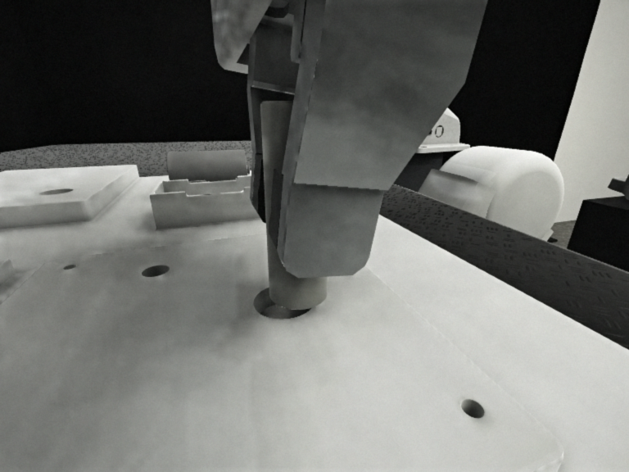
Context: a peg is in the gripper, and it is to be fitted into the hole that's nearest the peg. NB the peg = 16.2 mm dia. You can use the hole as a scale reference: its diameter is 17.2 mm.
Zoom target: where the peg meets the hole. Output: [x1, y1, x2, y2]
[240, 220, 410, 390]
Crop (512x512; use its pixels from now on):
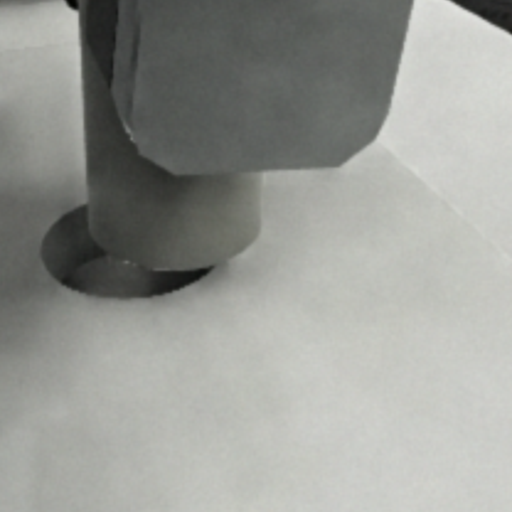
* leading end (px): (176, 221)
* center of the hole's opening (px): (134, 240)
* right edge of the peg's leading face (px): (262, 218)
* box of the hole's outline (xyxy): [41, 193, 224, 296]
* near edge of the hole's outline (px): (134, 297)
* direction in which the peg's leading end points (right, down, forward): [-0.02, 0.93, 0.38]
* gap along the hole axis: 3 mm
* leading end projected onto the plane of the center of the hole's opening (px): (176, 246)
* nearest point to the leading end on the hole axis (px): (132, 215)
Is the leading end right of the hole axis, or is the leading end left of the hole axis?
right
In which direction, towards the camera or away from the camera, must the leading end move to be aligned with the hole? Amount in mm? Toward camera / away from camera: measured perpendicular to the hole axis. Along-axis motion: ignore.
away, 1 mm
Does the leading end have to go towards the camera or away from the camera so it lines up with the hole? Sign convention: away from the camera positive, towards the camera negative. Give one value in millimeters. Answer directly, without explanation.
1
